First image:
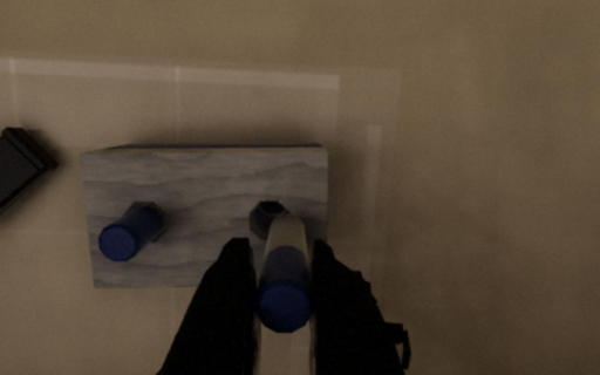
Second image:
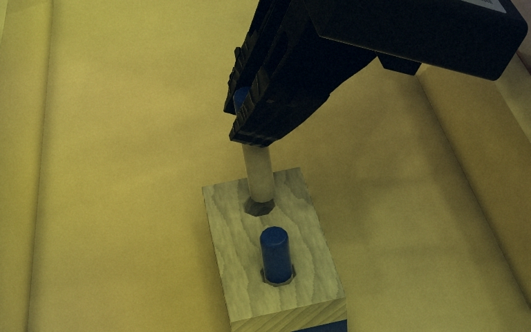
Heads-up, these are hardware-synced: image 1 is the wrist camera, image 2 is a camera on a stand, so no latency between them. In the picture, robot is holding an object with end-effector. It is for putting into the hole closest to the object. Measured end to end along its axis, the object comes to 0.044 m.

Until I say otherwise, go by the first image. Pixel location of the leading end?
(287,229)
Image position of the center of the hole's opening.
(270,220)
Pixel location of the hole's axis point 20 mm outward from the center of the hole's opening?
(266,246)
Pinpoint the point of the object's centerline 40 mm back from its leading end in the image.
(284,297)
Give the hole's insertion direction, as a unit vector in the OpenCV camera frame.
[-0.03, -0.19, 0.98]
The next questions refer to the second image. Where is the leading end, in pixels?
(263,194)
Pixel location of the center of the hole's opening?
(258,204)
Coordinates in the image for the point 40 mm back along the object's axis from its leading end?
(248,103)
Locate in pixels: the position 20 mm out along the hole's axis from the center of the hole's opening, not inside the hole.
(252,160)
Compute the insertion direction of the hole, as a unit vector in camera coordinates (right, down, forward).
[0.09, 0.74, 0.66]
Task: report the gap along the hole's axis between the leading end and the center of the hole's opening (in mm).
0.3 mm
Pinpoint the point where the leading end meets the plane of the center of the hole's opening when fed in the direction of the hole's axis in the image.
(263,194)
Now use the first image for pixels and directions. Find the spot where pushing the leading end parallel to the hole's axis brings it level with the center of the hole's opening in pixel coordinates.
(287,229)
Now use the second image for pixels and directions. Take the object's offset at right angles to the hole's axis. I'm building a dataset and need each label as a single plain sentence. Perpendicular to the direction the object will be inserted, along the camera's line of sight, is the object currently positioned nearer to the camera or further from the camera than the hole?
It is positioned further from the camera.
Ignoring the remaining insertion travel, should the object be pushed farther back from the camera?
No.
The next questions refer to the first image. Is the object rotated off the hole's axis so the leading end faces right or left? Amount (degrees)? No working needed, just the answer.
right, 1°
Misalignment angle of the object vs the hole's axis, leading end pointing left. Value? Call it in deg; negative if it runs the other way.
-1
